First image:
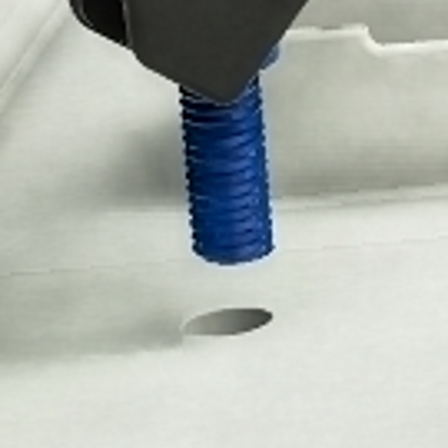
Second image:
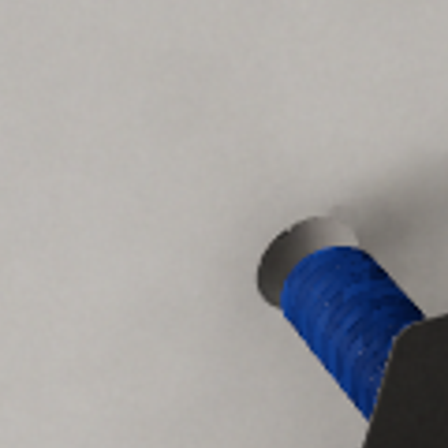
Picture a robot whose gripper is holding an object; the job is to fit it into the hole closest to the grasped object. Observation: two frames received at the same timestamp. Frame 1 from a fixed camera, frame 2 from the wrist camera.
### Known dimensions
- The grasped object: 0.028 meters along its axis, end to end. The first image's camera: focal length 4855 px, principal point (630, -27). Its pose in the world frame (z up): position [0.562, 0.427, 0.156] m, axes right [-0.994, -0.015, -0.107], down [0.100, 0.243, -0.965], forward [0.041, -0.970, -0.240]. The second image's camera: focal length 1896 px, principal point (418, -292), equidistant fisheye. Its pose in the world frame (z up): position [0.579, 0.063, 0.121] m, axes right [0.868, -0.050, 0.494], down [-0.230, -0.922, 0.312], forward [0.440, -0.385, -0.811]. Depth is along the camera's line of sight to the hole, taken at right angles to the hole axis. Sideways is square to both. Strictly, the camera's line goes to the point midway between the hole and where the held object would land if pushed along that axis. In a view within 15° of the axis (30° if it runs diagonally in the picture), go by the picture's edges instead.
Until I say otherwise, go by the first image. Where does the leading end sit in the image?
(233, 249)
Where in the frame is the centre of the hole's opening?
(227, 321)
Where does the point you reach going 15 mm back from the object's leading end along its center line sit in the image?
(221, 108)
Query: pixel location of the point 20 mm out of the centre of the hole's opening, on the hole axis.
(201, 129)
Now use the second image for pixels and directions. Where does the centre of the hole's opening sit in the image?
(308, 265)
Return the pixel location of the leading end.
(329, 288)
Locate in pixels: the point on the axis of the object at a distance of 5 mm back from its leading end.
(356, 320)
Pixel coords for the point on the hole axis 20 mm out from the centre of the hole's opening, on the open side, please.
(431, 408)
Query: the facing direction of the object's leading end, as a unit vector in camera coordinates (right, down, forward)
[-0.43, -0.22, 0.87]
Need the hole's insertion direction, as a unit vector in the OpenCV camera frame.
[-0.49, -0.31, 0.81]
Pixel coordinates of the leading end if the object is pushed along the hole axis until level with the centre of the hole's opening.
(278, 227)
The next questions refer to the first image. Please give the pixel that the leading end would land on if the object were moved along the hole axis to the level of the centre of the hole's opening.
(244, 334)
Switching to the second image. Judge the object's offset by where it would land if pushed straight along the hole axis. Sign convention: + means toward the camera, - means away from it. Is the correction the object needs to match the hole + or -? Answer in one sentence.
The correction is -.
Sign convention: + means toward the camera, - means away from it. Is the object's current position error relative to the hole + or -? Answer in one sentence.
The error is +.
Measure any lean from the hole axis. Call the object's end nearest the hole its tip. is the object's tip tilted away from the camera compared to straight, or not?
yes
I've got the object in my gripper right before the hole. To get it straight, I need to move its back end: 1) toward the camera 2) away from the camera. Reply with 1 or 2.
2
